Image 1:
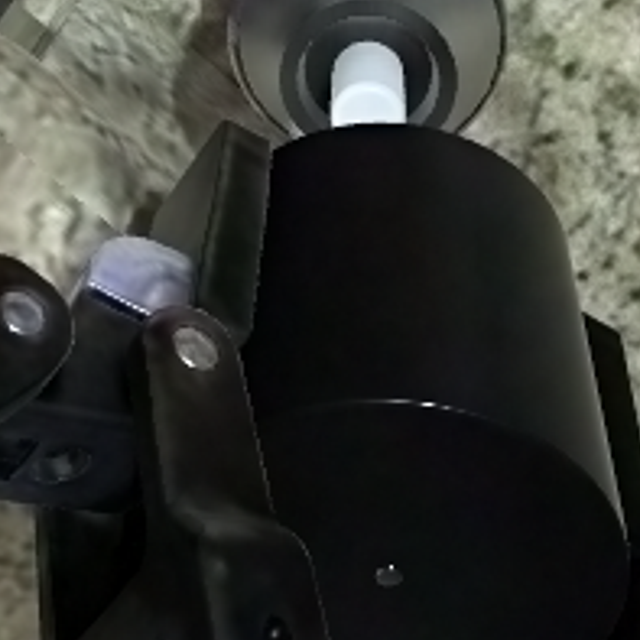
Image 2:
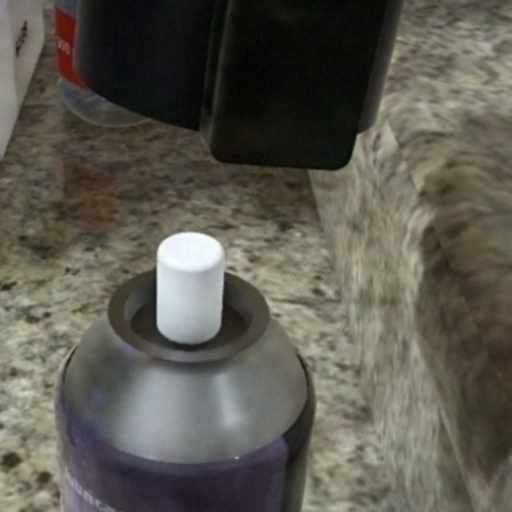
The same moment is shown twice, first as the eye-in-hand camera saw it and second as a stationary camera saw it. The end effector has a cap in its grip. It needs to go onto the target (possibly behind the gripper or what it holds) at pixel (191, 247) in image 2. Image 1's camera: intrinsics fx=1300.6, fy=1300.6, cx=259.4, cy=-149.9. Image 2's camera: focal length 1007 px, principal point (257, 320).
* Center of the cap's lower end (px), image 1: (384, 271)
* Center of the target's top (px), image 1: (367, 119)
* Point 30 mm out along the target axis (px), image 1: (367, 221)
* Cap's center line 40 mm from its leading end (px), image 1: (389, 524)
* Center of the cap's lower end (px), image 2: (227, 85)
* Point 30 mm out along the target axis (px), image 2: (197, 88)
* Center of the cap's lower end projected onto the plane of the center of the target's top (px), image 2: (219, 222)
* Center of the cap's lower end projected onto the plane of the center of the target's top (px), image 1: (382, 174)
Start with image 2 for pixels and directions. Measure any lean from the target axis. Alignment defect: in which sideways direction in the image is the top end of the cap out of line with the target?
Right
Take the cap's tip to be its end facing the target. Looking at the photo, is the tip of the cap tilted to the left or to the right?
To the left.
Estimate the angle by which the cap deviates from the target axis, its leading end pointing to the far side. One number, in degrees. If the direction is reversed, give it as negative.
-7
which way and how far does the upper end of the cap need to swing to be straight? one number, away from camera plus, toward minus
-7°
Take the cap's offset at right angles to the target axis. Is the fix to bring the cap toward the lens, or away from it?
Toward the lens, 8.6 mm.
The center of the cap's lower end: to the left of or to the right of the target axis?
Right
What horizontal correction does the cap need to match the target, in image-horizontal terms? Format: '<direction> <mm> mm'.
left 4.9 mm
